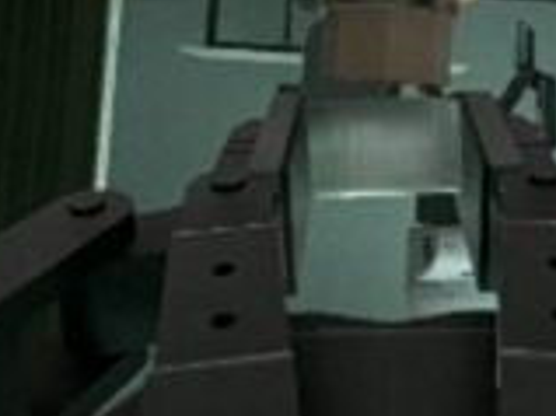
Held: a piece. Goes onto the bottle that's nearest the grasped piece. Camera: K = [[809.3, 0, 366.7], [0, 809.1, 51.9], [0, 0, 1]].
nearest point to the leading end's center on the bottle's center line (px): (383, 106)
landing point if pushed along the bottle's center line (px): (385, 83)
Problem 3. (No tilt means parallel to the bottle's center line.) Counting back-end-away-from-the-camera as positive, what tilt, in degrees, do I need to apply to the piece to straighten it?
7 degrees
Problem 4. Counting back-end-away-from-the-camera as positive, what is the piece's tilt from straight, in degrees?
-7 degrees
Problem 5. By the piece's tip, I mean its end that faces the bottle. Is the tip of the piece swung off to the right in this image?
No.
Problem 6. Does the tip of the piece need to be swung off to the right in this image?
Yes.
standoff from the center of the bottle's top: 4 mm
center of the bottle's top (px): (384, 82)
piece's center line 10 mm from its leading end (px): (386, 159)
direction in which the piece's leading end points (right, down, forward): [-0.04, -0.98, 0.18]
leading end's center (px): (383, 106)
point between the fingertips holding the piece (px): (382, 152)
